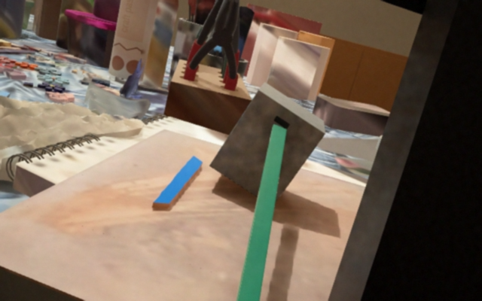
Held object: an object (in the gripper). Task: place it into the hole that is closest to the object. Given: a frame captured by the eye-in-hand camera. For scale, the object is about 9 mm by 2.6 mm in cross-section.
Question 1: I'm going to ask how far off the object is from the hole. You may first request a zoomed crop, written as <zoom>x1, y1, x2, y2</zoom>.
<zoom>220, 100, 320, 200</zoom>
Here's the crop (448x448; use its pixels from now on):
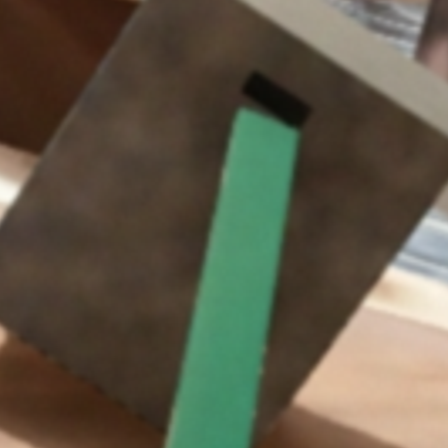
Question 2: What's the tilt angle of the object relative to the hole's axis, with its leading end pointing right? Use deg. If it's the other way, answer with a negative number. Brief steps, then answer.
Leading end at [266, 124]
50 mm back along its center line: [236, 288]
If it were straight, that would be at [241, 213]
The difference has a component of 3.5 px left
At about 8.5 px/mm, that's 3.5 / 8.5 = 0.4 mm
Its tail end leans asin(0.4 / 50) = 0° that way
So: 0
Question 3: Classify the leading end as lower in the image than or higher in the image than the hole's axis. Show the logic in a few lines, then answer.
Leading end at [266, 124], hole at [276, 100]
Gap along the axis ≈ 6.4 mm
Pushed straight in, it lands at [269, 115]
Its miss has a component of 15.7 px down in the image
Scale that way ≈ 6.91 px/mm
Offset = 15.7 / 6.91 = 2.3 mm
So: lower
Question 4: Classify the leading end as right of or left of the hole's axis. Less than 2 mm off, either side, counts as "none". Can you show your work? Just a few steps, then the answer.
Leading end at [266, 124], hole at [276, 100]
Gap along the axis ≈ 6.4 mm
Pushed straight in, it lands at [269, 115]
Its miss has a component of 6.7 px left
Scale that way ≈ 7.06 px/mm
Offset = 6.7 / 7.06 = 0.9 mm
So: none
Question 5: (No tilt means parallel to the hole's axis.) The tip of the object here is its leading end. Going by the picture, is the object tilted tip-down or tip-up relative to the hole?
tip-up
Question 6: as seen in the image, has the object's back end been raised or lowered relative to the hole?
it's been lowered.
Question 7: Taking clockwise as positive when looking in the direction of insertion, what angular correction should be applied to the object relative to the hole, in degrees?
11°
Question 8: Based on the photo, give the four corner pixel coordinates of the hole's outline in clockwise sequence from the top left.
[254, 69], [314, 108], [299, 131], [238, 91]
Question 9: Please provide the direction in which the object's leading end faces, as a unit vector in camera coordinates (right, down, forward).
[0.14, -0.43, 0.89]
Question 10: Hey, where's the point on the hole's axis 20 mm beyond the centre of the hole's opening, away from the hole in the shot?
[268, 129]
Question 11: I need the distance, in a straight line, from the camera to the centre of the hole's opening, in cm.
30.6 cm
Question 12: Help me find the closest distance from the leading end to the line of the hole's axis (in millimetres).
2.5
